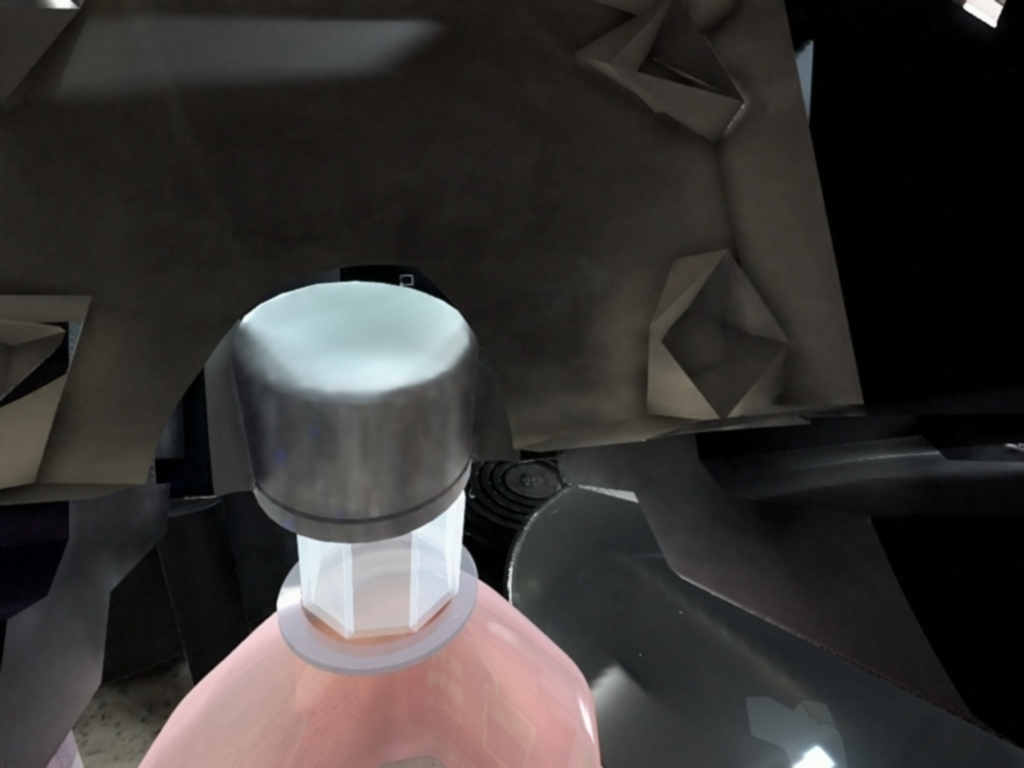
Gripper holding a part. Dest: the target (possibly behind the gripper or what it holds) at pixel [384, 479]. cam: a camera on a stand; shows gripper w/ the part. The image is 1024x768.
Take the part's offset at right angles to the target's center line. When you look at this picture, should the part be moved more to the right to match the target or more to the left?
right

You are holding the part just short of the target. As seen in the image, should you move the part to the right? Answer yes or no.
Yes

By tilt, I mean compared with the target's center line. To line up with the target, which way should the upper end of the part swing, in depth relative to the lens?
Away from the lens
